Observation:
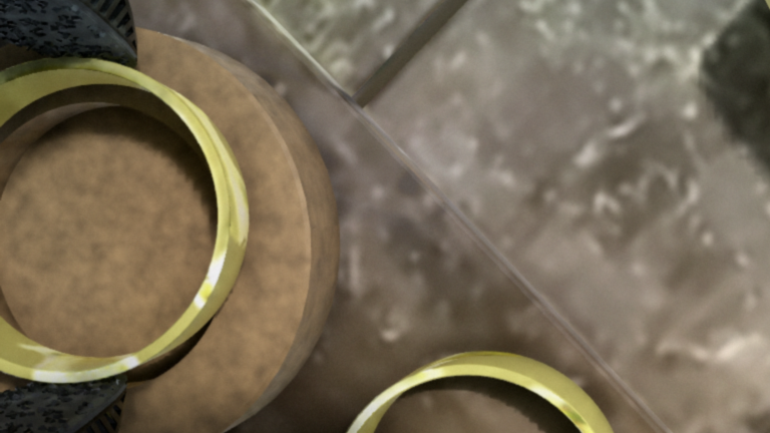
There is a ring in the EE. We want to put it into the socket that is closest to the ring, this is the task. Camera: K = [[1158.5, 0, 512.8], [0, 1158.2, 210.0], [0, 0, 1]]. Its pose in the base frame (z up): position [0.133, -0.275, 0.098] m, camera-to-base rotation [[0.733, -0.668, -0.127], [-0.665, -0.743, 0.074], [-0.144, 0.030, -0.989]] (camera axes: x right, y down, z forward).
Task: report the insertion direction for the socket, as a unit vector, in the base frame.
[0.00, 0.00, -1.00]

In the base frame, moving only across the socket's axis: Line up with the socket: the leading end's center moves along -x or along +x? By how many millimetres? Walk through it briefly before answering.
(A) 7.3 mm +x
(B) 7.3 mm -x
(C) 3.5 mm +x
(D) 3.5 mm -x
Move toward the bottom of the picture ≈ 4.7 mm, along [-0.59, -0.80, 0.00]
Move to the far side ≈ 5.7 mm, along [-0.80, 0.59, 0.00]
x: 4.7 × -0.59 + 5.7 × -0.8 = -7.3 mm
Answer: B

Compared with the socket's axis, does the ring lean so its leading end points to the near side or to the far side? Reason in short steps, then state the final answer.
If it were straight, the ring would be seen about 28° from end-on
It's seen about 15° from end-on
Its rear end leans 28 - 15 = 13° to the near side, so its leading end points to the far side
Answer: Far side

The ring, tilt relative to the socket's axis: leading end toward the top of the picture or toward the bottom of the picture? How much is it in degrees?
Down, 2°

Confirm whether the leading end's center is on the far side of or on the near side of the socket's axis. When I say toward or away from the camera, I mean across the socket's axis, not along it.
Near side

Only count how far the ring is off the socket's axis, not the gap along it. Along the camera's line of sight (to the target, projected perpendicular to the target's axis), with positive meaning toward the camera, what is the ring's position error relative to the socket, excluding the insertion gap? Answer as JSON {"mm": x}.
{"mm": 5.7}

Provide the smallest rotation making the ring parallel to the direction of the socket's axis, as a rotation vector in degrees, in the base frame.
[-6, -11, 0]

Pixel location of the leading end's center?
x=102, y=220

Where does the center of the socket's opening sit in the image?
x=93, y=247

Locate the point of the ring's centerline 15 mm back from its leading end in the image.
x=76, y=219

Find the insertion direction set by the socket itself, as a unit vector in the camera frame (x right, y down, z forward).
[0.14, -0.03, 0.99]

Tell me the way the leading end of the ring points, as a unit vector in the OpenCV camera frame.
[-0.07, 0.02, 1.00]

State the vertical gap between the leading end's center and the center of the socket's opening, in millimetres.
6.4 mm

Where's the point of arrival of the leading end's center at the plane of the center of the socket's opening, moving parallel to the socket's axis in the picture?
x=120, y=218

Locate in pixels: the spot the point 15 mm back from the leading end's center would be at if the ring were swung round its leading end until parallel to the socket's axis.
x=56, y=223

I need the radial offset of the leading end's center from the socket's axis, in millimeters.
7.5 mm

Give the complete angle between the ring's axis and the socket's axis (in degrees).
13°
